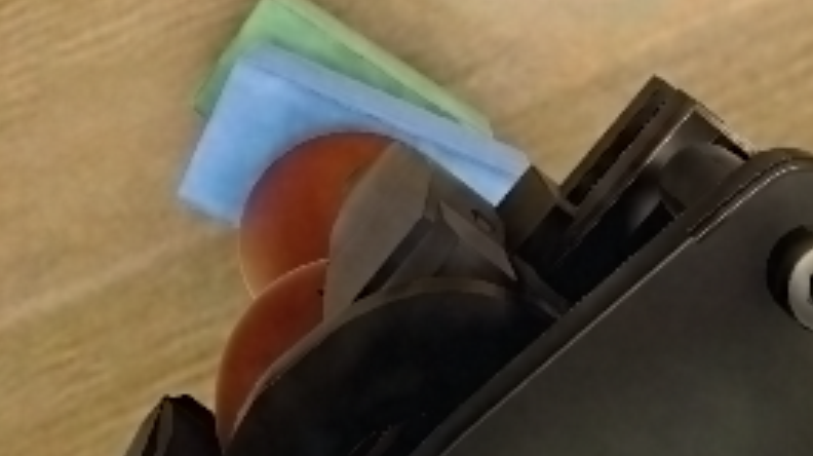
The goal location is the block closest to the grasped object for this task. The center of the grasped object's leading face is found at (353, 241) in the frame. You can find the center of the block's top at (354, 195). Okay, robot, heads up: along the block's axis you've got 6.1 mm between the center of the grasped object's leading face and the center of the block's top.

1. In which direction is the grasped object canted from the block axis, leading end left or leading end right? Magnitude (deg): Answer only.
Left, 4 degrees

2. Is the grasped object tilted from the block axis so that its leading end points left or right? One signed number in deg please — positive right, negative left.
-4

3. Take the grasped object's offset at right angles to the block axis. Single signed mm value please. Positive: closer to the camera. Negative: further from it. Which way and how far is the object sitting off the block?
-6.2

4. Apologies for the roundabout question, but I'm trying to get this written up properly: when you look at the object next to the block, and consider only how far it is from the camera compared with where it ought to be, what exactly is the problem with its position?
It's too far from the camera

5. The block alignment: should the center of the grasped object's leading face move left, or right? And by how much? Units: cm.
Left, 0.17 cm

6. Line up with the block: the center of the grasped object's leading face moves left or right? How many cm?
Left, 0.17 cm

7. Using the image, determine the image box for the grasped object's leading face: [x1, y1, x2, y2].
[239, 128, 469, 351]

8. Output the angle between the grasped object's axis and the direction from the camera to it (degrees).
18 degrees

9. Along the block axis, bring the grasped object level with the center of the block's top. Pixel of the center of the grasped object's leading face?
(356, 231)
